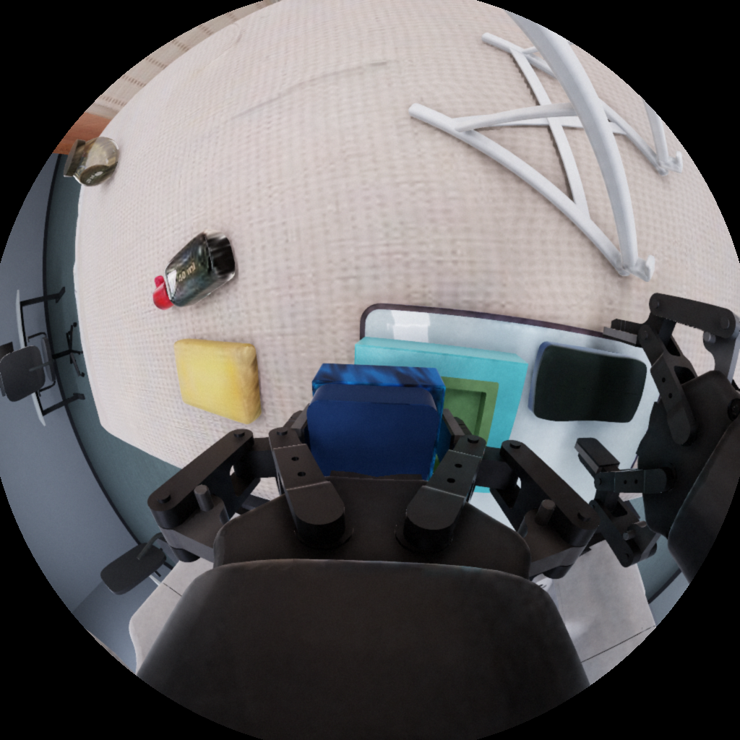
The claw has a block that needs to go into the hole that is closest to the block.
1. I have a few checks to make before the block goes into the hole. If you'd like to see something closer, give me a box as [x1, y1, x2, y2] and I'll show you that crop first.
[260, 260, 570, 570]
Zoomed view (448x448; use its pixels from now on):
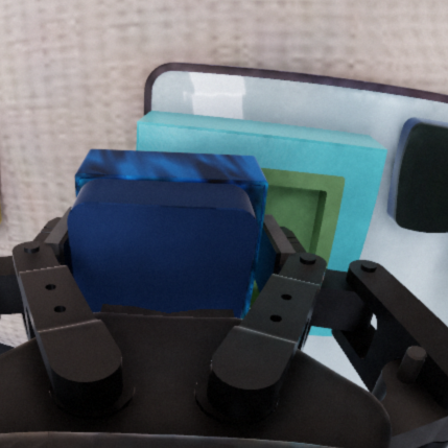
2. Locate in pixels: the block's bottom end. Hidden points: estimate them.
(171, 223)
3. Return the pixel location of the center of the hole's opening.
(244, 250)
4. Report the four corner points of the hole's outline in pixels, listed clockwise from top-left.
(175, 173), (332, 191), (300, 313), (166, 296)
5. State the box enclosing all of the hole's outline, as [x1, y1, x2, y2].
[166, 173, 332, 313]
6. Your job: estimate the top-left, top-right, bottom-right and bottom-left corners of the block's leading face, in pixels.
(88, 147), (261, 155), (239, 284), (95, 277)
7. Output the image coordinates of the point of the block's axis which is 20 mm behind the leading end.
(171, 251)
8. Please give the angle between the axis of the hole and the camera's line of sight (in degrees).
30.4
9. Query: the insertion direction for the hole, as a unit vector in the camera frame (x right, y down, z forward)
[0.21, -0.29, 0.93]
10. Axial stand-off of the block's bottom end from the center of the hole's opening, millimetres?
17.7 mm
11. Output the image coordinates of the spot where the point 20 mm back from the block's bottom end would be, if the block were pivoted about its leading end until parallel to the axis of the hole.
(162, 247)
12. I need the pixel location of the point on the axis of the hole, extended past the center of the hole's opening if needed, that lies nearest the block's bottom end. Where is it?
(244, 271)
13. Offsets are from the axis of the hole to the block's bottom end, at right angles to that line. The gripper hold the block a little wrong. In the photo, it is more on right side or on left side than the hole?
Left side
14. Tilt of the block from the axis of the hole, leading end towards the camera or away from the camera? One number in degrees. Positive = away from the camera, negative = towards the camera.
-4.0
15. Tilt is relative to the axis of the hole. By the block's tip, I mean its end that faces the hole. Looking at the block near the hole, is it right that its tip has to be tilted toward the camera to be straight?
No
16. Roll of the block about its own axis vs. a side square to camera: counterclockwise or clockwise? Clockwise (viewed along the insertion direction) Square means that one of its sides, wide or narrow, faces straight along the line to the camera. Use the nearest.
Clockwise
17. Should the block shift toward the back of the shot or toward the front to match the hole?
Toward the back
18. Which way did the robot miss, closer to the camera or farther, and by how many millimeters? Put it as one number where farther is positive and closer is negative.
-16.7 mm
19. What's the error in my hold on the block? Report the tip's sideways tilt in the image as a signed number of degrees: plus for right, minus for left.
-10.1°
